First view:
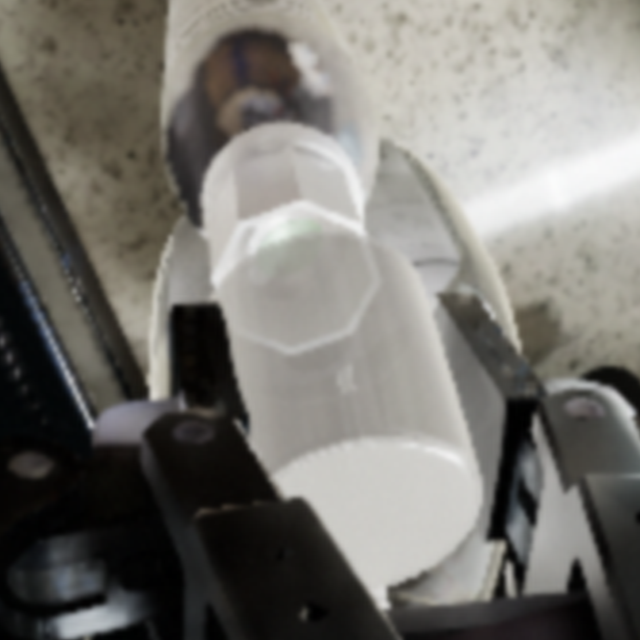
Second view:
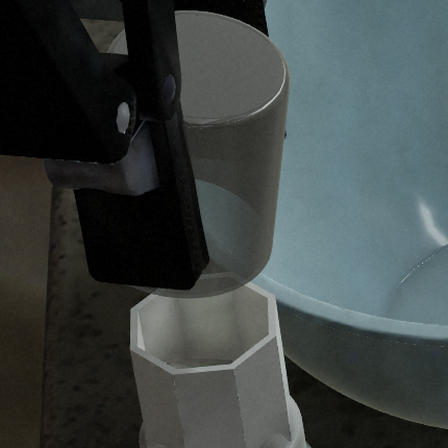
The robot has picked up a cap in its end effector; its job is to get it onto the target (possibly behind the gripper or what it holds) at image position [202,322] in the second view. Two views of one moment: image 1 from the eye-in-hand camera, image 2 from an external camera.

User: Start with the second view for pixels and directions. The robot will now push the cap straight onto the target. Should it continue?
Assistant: No. Swing the cap's rear end 12° to the left, pivoting on its leading end. Shift the cap 2 mm toward the viewer. Then push it straight on.
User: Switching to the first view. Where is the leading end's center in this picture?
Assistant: [315, 323]
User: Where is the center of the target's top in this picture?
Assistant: [296, 279]
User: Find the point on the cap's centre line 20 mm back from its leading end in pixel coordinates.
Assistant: [336, 412]
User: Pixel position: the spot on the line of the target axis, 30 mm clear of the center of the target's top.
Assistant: [313, 367]
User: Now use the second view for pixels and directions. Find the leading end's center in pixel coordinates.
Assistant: [178, 234]
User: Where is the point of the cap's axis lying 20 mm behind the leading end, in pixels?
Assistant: [188, 152]
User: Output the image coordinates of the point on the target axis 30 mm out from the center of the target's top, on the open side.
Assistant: [182, 202]
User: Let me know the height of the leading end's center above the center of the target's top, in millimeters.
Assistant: 21
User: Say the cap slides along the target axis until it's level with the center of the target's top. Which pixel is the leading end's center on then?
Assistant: [191, 316]
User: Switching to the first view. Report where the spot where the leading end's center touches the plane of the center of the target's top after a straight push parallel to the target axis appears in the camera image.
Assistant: [303, 266]
